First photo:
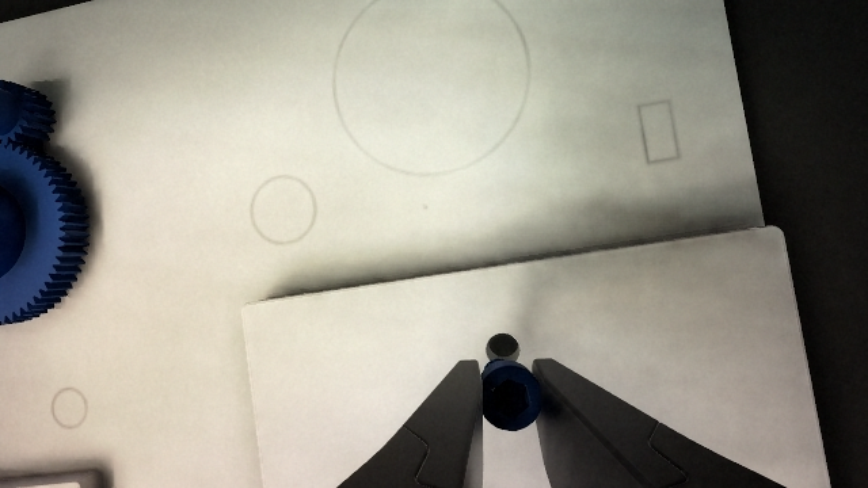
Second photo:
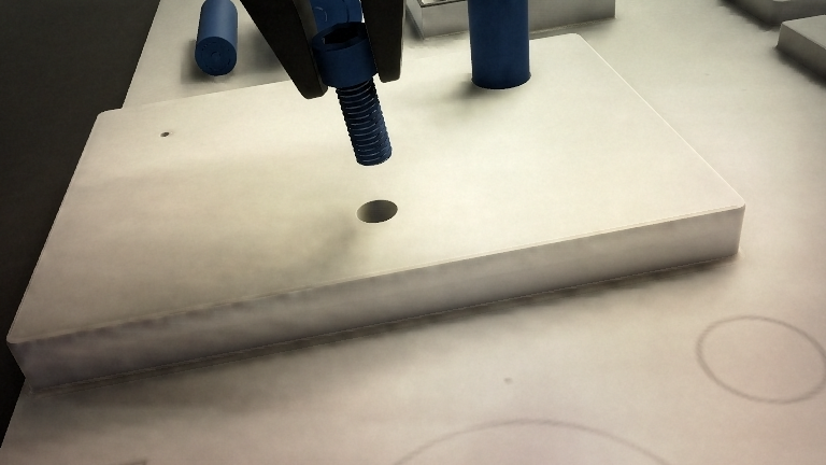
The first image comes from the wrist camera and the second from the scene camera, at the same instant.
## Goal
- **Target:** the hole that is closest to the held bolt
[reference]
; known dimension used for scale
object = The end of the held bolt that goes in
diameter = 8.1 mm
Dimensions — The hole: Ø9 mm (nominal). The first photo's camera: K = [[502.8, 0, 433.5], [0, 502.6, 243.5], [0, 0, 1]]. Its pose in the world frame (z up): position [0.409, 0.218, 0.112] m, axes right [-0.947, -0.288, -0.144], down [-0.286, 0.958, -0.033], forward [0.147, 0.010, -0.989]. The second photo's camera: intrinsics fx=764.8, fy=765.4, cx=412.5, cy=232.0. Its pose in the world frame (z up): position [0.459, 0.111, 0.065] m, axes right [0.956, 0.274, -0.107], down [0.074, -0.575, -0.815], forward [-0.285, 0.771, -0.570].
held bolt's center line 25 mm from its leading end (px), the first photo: [508, 394]
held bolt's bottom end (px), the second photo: [374, 156]
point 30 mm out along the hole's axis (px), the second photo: [356, 85]
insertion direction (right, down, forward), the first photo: [0.14, 0.03, 0.99]
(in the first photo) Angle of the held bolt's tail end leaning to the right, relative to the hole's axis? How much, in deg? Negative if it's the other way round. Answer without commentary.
5.6
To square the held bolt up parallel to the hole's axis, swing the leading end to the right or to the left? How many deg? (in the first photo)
right, 5.6°
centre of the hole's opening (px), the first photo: [502, 349]
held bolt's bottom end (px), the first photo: [498, 374]
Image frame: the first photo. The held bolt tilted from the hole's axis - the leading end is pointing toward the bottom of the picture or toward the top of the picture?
down
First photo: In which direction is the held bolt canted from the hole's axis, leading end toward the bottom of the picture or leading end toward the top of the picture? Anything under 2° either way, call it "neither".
down
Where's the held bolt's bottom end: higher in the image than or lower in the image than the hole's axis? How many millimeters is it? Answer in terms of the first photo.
lower, 4.2 mm
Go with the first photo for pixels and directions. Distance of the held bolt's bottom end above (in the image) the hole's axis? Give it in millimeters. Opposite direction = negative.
-4.2
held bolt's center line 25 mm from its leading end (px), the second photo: [345, 51]
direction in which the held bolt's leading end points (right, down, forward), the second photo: [0.20, 0.76, 0.61]
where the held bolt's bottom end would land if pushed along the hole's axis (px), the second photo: [381, 200]
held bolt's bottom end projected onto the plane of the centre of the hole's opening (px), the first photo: [499, 365]
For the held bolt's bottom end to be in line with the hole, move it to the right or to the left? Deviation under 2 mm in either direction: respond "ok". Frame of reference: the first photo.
ok
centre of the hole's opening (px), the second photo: [376, 210]
